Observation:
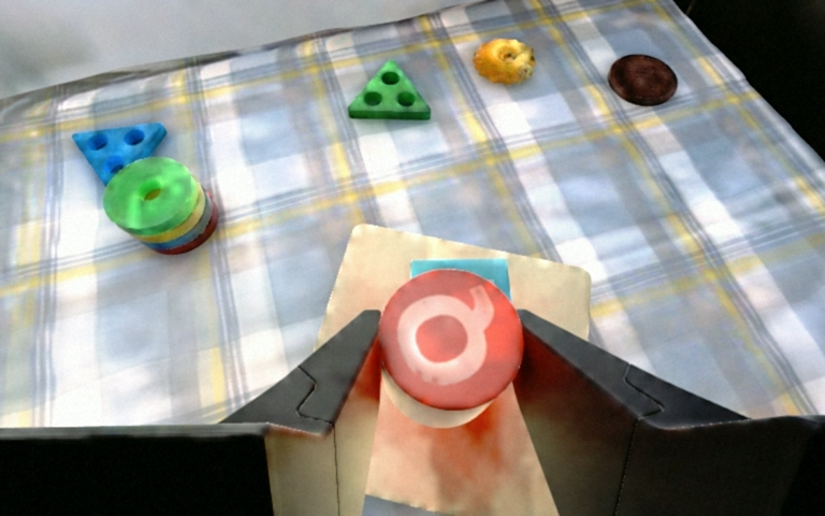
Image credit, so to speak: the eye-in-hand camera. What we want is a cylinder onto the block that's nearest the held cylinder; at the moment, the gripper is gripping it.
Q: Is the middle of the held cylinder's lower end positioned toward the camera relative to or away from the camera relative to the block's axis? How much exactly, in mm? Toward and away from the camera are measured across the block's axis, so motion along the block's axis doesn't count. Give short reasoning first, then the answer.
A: Leading end at x=439, y=366, block at x=462, y=303
Gap along the axis ≈ 2.8 mm
Pushed straight on, it lands at x=438, y=369
Its miss has a component of 69.7 px toward the camera
Scale that way ≈ 3.48 px/mm
Offset = 69.7 / 3.48 = 20.0 mm
Final answer: Toward, 20.0 mm
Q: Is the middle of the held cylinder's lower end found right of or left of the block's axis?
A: Left
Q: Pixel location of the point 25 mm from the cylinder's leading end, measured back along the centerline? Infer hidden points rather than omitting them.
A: x=449, y=338
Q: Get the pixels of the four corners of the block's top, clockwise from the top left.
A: x=410, y=258, x=507, y=256, x=520, y=353, x=412, y=355
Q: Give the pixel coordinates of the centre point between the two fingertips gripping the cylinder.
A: x=435, y=330
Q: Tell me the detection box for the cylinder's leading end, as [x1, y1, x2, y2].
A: [381, 311, 497, 428]
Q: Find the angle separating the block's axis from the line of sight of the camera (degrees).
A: 22°
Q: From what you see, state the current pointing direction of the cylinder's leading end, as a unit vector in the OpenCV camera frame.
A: [-0.04, 0.45, 0.89]
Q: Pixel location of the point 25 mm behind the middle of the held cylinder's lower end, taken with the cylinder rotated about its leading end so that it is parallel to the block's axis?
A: x=447, y=338
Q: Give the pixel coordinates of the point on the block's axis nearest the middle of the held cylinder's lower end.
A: x=463, y=300
